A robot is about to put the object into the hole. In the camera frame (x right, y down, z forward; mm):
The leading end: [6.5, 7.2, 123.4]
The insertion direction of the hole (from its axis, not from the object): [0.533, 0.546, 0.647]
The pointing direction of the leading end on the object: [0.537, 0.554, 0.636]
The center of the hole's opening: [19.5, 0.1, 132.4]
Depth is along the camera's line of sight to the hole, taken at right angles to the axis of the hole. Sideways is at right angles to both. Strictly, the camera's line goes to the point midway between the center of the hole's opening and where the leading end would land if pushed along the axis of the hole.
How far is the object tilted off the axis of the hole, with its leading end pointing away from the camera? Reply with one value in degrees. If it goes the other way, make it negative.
-1
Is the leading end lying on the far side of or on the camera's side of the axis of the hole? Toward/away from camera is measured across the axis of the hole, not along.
camera's side
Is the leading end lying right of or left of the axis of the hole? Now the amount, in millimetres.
left, 13.8 mm
